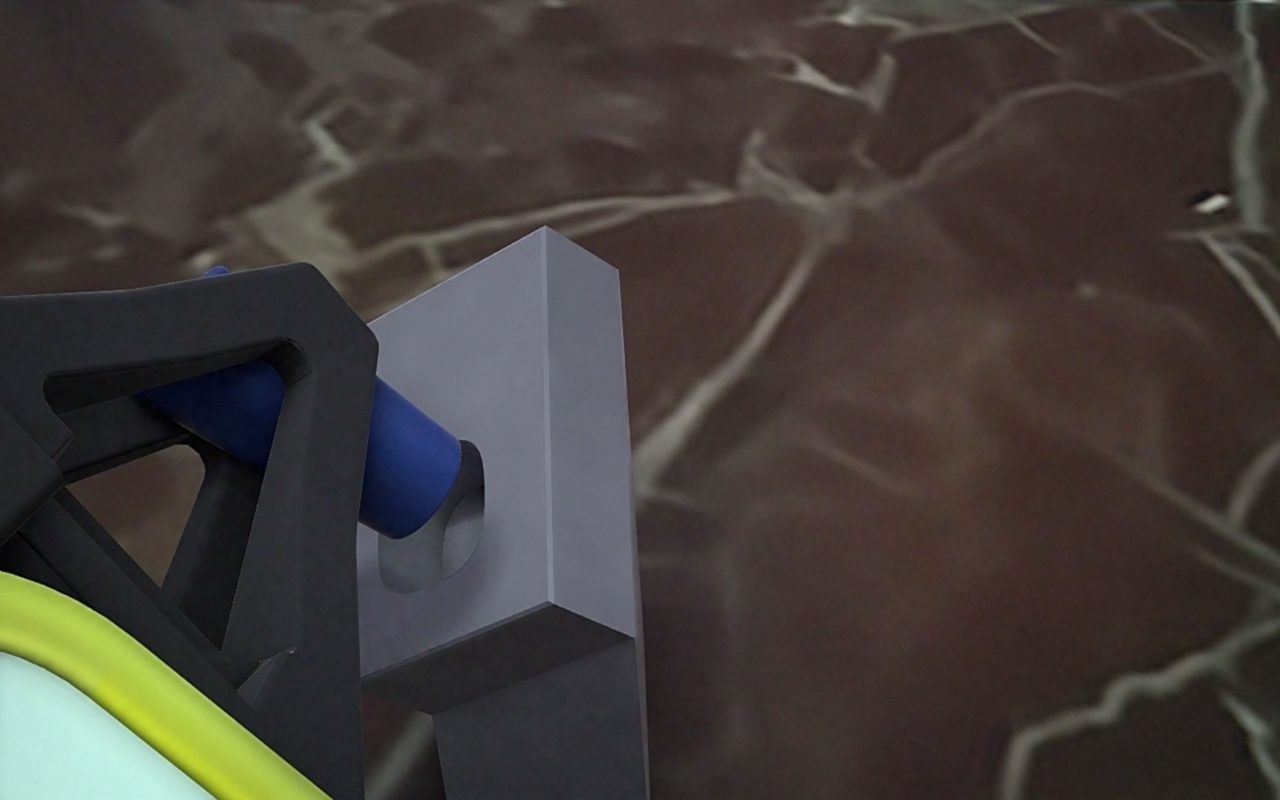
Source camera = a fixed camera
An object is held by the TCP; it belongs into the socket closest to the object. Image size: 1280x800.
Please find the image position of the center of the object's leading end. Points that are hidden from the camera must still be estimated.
(422, 487)
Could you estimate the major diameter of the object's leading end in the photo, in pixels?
123
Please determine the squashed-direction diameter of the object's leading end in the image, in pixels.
51
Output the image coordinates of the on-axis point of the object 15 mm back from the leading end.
(332, 430)
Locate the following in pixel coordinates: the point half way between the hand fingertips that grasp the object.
(306, 341)
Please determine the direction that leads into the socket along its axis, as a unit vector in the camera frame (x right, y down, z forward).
[0.65, 0.36, 0.67]
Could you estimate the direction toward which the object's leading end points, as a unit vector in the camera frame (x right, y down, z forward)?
[0.71, 0.51, 0.48]
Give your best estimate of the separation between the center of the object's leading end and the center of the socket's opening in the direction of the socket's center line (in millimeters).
14
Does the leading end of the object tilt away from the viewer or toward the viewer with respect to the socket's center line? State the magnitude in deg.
12° toward
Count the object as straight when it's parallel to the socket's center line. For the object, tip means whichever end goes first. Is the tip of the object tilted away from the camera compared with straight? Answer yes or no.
no
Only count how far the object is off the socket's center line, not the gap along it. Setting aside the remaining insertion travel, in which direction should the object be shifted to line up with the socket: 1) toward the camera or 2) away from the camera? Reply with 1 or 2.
2
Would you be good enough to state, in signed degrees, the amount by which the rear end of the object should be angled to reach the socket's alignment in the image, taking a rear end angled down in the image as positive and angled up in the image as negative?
+7°
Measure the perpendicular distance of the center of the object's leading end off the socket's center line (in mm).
14
